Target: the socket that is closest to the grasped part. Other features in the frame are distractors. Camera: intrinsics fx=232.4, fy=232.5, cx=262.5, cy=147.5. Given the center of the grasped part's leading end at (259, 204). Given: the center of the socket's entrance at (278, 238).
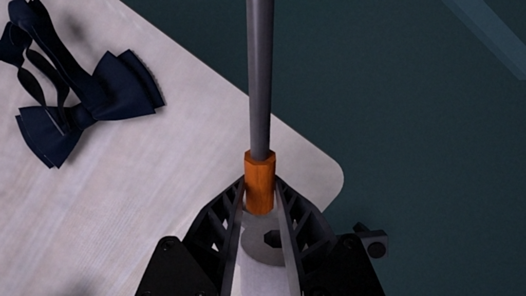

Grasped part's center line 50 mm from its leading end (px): (260, 138)
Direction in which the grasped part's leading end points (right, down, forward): [-0.01, 0.82, 0.58]
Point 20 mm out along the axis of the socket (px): (279, 212)
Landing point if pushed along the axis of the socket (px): (259, 241)
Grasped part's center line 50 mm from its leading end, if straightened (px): (261, 126)
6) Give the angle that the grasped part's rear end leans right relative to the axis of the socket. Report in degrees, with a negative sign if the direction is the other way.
0
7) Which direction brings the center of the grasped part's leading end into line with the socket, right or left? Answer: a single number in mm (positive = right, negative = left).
+13
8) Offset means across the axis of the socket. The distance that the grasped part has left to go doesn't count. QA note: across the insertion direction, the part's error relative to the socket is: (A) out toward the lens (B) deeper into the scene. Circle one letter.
A
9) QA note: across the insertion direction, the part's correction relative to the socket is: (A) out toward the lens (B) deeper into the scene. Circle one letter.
B
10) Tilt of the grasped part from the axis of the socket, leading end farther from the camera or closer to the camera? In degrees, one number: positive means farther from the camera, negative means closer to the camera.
+20
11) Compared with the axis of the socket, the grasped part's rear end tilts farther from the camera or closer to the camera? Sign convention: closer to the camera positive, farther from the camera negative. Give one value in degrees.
+20
